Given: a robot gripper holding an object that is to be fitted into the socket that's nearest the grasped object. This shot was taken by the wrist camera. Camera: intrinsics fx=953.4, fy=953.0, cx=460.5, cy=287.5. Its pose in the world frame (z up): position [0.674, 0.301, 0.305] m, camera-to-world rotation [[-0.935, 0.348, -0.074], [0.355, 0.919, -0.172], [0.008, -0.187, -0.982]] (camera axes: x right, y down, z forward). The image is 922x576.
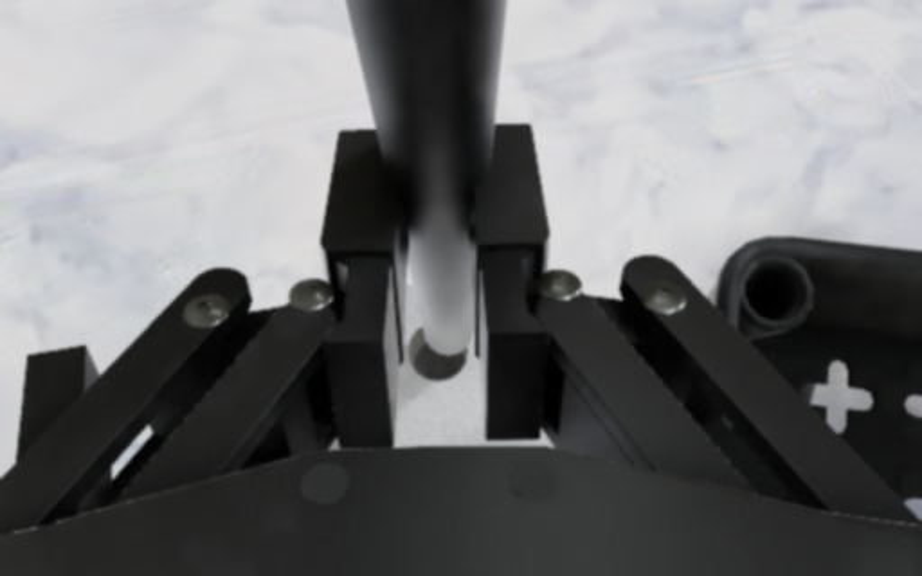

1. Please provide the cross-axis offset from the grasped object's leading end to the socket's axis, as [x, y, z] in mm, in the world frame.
[3.8, 1.9, 0.0]
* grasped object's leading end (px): [448, 331]
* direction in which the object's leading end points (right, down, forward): [0.00, 0.20, 0.98]

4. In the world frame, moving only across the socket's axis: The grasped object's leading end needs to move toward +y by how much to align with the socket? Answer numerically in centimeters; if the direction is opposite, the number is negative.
+0.19
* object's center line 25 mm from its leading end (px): [447, 314]
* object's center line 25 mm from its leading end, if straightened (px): [448, 315]

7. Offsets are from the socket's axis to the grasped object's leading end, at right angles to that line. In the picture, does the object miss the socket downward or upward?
It misses upward in the picture.

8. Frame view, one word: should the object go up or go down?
down
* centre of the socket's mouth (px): [438, 351]

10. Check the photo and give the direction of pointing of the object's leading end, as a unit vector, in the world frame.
[0.00, 0.01, -1.00]

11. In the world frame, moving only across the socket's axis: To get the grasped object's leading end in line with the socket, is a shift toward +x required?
yes

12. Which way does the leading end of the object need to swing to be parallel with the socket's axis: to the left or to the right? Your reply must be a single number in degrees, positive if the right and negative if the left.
0
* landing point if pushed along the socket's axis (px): [448, 339]

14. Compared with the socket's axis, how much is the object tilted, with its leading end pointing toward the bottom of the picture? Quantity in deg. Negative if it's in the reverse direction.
0

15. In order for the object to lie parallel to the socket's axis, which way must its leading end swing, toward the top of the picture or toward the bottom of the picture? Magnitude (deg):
0°

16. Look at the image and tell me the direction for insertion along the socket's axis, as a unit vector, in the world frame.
[0.00, 0.00, -1.00]
